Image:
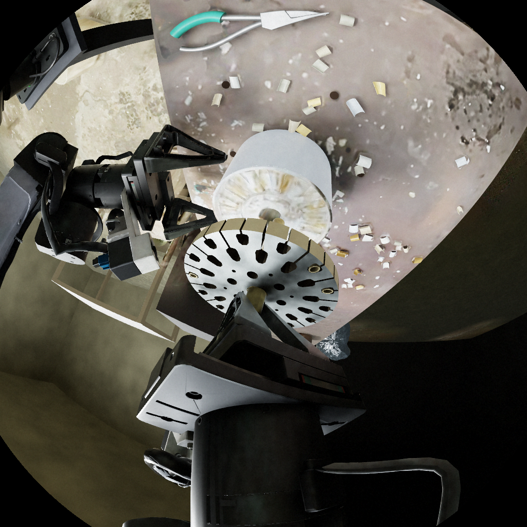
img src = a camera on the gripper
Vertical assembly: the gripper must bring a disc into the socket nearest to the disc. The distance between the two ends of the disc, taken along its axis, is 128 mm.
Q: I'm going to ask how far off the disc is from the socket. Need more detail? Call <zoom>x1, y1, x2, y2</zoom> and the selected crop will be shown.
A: <zoom>220, 180, 320, 280</zoom>
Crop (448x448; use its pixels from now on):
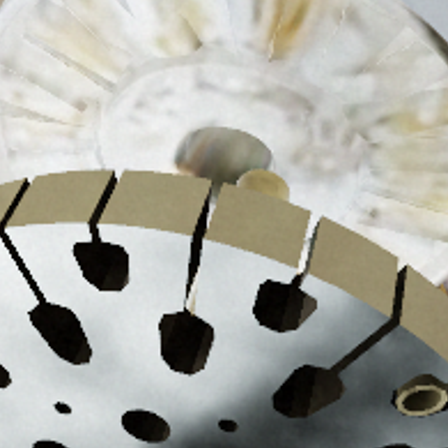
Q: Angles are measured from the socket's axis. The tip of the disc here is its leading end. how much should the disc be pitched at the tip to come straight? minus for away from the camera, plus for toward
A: +9.8°
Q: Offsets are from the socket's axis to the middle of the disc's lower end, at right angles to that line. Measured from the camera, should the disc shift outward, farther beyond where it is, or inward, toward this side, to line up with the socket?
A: Outward
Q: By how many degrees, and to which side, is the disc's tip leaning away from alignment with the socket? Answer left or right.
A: 3.3 degrees, right
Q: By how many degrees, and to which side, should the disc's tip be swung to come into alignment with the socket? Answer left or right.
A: 3.3 degrees, left
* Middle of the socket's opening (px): (226, 165)
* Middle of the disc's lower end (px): (263, 191)
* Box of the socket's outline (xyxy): [176, 127, 277, 200]
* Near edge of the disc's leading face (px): (269, 169)
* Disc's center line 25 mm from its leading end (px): (242, 259)
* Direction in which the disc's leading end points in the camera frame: [0.24, -0.73, 0.64]
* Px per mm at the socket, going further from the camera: 2.8
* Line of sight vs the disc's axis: 38.9°
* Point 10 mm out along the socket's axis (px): (219, 195)
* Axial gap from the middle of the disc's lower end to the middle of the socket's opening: 6.9 mm
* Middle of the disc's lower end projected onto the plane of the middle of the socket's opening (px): (267, 170)
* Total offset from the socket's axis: 10.1 mm
